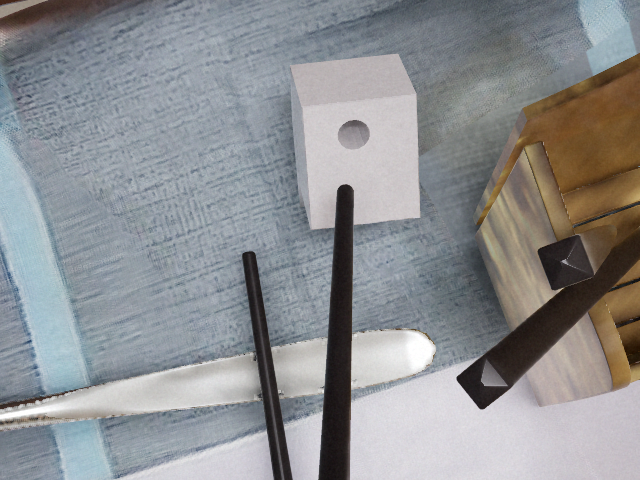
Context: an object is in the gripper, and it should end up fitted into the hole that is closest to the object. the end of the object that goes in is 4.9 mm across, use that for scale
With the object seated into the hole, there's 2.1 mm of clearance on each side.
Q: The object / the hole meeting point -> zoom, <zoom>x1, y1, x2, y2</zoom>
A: <zoom>230, 40, 440, 250</zoom>
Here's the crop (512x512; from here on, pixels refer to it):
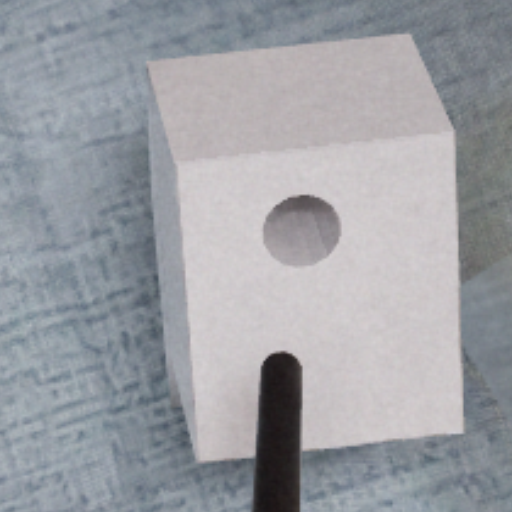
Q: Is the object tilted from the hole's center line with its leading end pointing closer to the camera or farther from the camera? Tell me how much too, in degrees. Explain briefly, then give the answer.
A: Leading end at (281, 364)
20 mm back along its center line: (277, 478)
If it were straight, that would be at (308, 453)
The difference has a component of 16.2 px farther from the camera
At about 8.38 px/mm, that's 16.2 / 8.38 = 1.9 mm
Its tail end leans asin(1.9 / 20) = 5° that way, so its leading end points closer to the camera
So: closer, 5°
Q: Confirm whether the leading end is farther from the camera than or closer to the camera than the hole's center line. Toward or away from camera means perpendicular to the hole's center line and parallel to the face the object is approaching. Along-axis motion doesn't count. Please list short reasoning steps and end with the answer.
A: Leading end at (281, 364), hole at (301, 231)
Gap along the axis ≈ 27.7 mm
Pushed straight in, it lands at (248, 254)
Its miss has a component of 5.6 px farther from the camera
Scale that way ≈ 7.81 px/mm
Offset = 5.6 / 7.81 = 0.7 mm
So: farther
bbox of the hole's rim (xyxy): [262, 195, 340, 266]
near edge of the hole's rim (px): (290, 196)
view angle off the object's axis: 36°
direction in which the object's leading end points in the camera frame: [0.04, -0.62, 0.79]
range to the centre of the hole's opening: 39.7 cm
